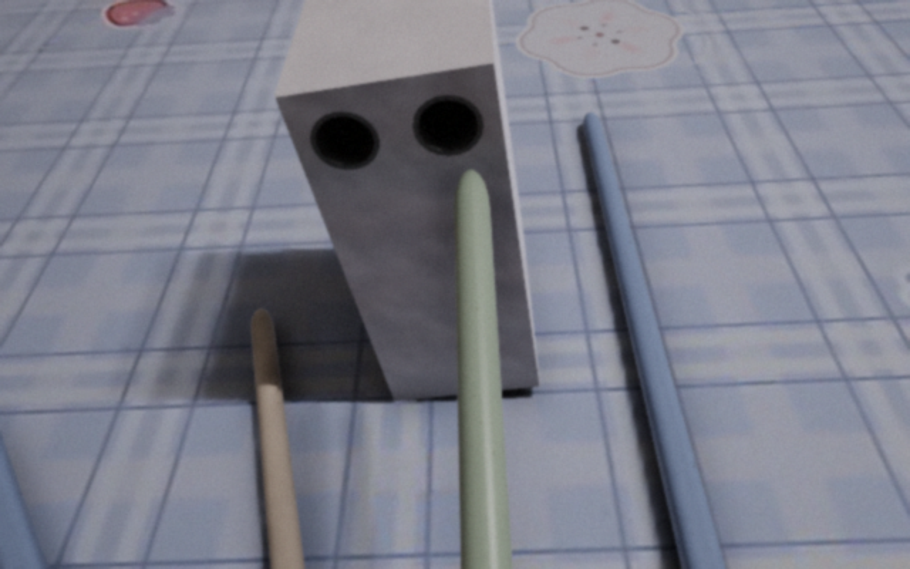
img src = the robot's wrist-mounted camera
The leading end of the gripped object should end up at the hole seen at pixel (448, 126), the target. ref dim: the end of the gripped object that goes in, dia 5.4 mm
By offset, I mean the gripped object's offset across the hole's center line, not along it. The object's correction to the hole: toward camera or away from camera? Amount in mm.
Toward camera, 6.9 mm.

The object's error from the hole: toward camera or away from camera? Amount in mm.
Away from camera, 6.9 mm.

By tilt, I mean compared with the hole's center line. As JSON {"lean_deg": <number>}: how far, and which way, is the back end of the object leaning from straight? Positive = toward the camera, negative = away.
{"lean_deg": -14}

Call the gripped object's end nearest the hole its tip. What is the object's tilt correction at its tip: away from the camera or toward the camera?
The tip needs 14° away from the camera.

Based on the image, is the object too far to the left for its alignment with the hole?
No
